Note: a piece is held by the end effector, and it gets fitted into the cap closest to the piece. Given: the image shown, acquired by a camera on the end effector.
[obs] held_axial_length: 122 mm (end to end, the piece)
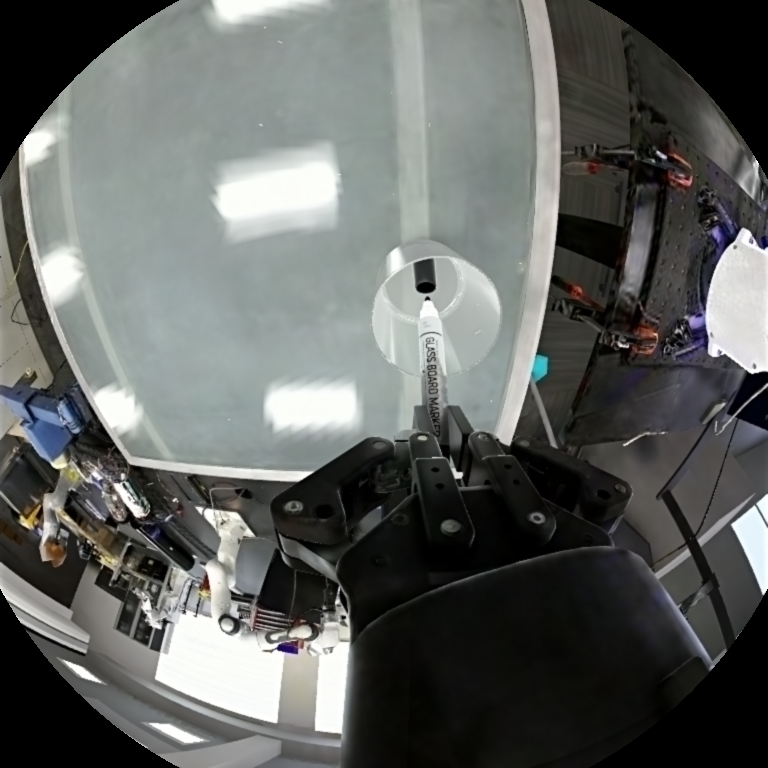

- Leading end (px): (427, 296)
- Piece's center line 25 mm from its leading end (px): (429, 324)
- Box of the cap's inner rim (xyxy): [416, 281, 435, 292]
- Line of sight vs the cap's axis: 53 degrees
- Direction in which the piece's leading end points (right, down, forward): [0.02, -0.90, 0.43]
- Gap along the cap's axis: 7.2 mm
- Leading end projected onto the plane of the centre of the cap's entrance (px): (426, 288)

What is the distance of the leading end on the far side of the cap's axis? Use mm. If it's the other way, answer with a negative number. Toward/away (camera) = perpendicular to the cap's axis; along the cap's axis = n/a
1.6

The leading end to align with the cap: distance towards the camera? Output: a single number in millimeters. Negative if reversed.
1.6

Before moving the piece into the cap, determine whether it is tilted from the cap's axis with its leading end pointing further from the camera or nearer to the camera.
Further
